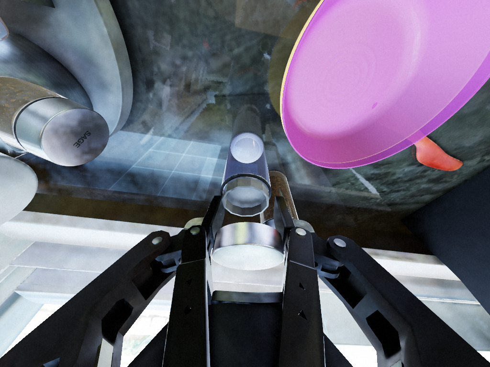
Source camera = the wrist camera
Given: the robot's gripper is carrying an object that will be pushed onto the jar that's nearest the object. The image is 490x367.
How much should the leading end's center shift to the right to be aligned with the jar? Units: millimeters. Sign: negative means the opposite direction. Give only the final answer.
-2

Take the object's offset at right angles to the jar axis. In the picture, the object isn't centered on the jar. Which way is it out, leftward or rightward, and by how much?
Rightward, 2 mm

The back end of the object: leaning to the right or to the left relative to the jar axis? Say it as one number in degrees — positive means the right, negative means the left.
-1

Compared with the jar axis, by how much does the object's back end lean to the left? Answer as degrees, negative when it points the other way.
+1

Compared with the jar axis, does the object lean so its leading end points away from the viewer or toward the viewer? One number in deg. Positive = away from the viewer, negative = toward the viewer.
-2

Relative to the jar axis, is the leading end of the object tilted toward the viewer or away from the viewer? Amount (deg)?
toward, 2 degrees
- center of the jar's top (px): (245, 203)
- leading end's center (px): (248, 239)
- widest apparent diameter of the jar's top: 47 px
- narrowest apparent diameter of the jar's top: 30 px
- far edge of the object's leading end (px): (247, 251)
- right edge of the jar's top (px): (269, 203)
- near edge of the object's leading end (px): (248, 221)
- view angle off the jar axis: 50 degrees
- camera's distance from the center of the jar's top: 11.5 cm
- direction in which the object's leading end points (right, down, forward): [0.03, -0.69, 0.72]
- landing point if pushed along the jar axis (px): (248, 205)
